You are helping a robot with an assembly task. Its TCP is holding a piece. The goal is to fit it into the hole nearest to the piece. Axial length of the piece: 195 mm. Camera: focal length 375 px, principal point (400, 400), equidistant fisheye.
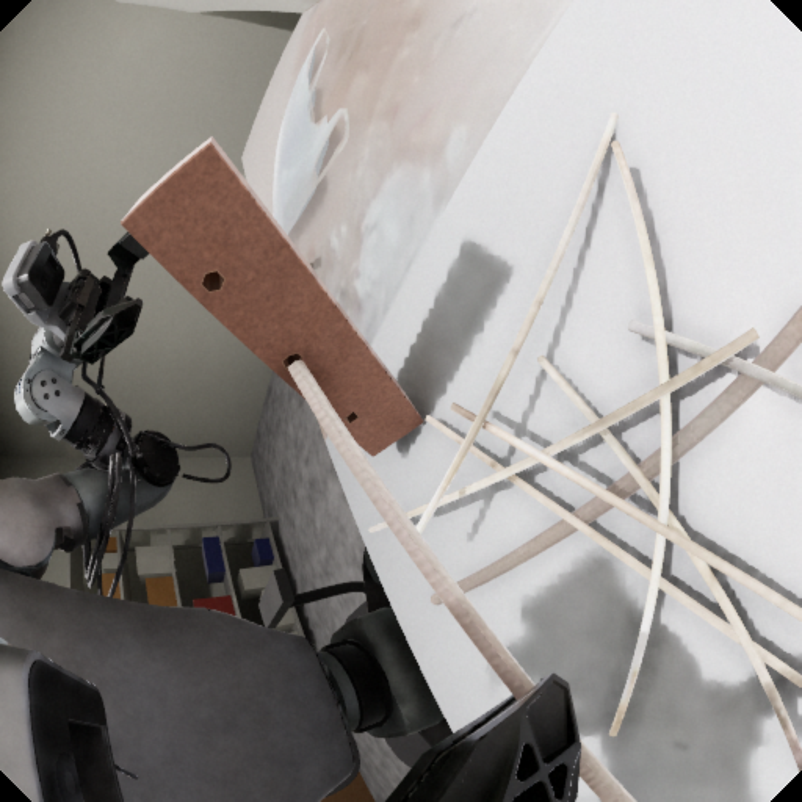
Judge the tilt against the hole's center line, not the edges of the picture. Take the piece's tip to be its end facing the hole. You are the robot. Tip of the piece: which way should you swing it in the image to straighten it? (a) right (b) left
a
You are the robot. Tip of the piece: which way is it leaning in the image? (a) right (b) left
b
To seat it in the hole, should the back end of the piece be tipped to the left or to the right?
left
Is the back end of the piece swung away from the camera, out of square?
Yes
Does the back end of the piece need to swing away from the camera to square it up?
No
